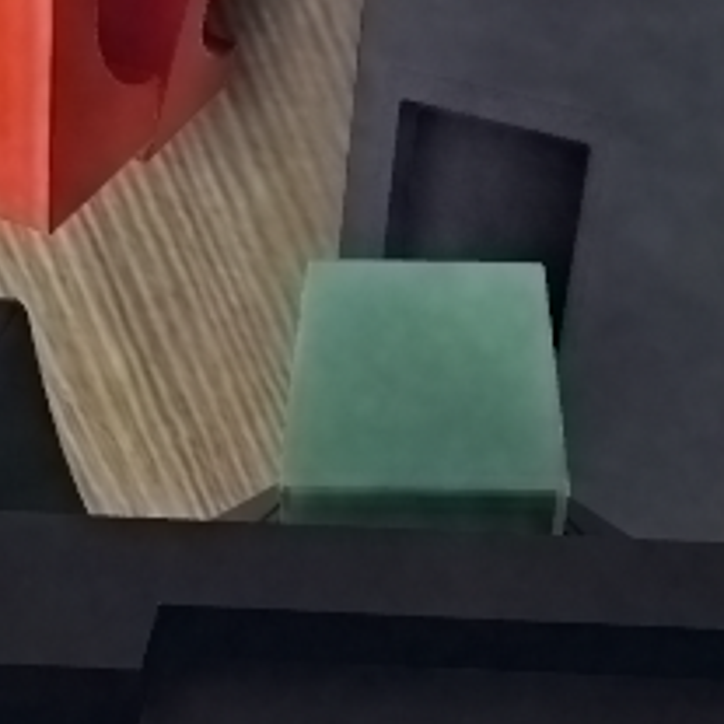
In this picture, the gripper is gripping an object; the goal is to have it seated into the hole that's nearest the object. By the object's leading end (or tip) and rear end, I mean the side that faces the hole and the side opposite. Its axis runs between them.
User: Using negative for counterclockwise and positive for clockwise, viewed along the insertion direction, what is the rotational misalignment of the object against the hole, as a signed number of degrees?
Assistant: -3°
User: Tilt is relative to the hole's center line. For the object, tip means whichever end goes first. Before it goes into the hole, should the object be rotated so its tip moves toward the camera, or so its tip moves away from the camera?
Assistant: It should be rotated so its tip moves away from the camera.
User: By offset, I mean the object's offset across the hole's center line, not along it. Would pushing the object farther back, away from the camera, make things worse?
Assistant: No
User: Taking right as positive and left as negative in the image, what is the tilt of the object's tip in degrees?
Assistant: -19°
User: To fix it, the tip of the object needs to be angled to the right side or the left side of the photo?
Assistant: It needs to be angled to the right side.
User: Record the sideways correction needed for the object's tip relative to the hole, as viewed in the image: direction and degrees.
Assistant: Right, 19°
